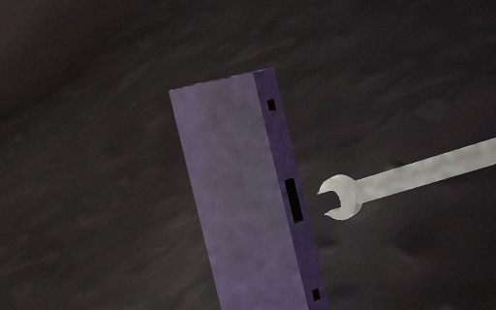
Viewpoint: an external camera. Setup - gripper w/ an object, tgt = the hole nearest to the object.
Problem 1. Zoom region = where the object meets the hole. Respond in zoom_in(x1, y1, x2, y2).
zoom_in(260, 60, 480, 280)
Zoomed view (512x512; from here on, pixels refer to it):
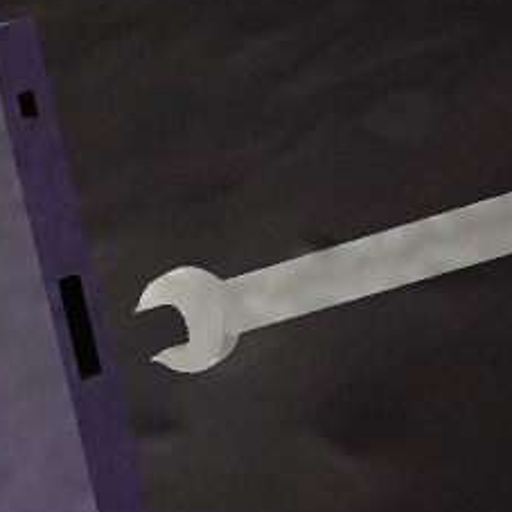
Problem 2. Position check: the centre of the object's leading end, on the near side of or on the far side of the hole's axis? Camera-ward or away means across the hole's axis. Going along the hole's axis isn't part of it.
far side
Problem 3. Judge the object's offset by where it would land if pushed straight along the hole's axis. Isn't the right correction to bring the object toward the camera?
Yes
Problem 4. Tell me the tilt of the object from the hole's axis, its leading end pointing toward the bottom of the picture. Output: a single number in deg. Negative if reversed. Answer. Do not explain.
7
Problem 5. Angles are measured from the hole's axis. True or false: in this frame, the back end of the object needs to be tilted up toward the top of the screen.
False
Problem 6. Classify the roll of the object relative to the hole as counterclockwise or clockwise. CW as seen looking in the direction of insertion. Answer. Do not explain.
counterclockwise
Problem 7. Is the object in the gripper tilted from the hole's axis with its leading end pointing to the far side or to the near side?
far side
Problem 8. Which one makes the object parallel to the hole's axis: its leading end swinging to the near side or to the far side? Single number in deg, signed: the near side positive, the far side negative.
2
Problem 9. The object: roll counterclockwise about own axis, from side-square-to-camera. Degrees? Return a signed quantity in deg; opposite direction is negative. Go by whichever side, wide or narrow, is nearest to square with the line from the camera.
7
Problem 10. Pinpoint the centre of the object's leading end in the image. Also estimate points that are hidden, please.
(149, 331)
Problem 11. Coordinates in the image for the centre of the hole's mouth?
(80, 327)
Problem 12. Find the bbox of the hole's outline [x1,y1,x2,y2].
[57, 272, 102, 382]
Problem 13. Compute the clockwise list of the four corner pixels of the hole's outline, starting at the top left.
(57, 280), (78, 272), (102, 373), (81, 382)
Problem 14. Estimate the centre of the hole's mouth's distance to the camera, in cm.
51.8 cm
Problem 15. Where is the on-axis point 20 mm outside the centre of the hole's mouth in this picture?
(187, 311)
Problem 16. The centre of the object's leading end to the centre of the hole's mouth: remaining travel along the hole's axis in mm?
10 mm
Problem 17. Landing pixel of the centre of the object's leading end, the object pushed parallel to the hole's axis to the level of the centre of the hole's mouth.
(94, 339)
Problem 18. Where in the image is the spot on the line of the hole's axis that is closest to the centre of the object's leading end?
(135, 319)
